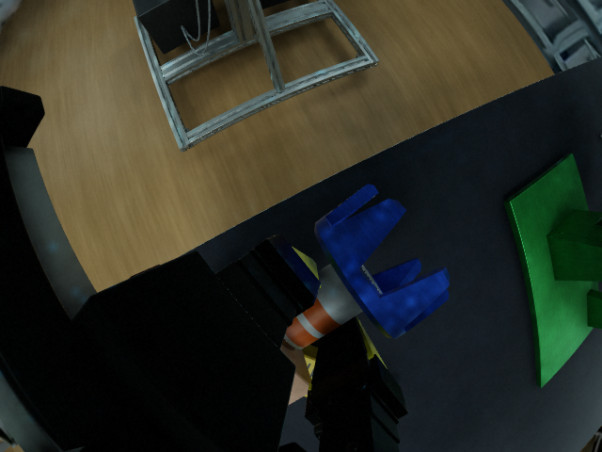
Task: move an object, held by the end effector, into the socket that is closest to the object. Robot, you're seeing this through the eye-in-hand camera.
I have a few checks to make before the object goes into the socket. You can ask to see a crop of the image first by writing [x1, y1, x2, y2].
[170, 180, 420, 430]
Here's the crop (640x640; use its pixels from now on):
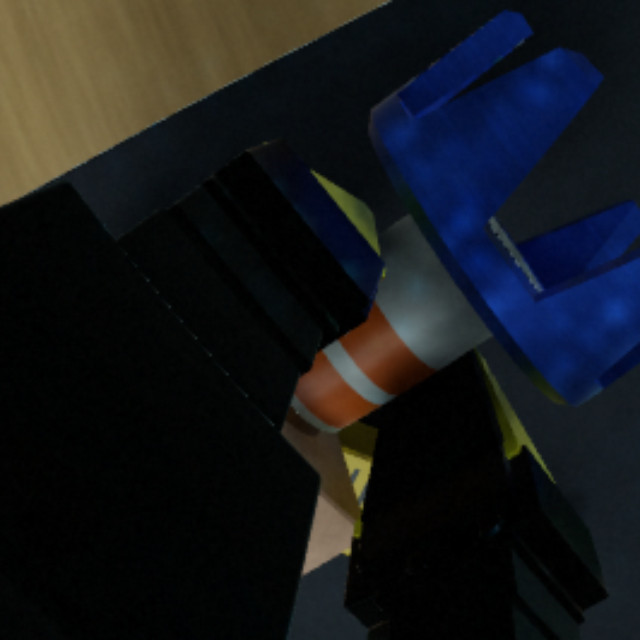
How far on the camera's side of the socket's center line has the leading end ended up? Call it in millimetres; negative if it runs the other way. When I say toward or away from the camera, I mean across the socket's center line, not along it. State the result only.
+1
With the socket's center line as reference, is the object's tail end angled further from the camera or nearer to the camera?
Nearer
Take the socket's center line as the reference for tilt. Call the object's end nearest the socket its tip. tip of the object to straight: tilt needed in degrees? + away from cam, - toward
-10°
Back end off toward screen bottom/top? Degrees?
Toward screen bottom, 3°
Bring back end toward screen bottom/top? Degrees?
Toward screen top, 3°
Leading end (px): (300, 372)
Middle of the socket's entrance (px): (270, 369)
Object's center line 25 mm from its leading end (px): (421, 294)
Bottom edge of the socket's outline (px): (318, 434)
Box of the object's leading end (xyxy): [255, 313, 343, 433]
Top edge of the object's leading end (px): (262, 314)
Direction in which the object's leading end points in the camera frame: [-0.79, 0.59, 0.14]
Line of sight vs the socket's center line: 76 deg
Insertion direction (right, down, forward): [-0.80, 0.60, -0.04]
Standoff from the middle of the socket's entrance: 4 mm
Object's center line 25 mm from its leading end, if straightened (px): (419, 287)
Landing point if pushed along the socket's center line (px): (280, 386)
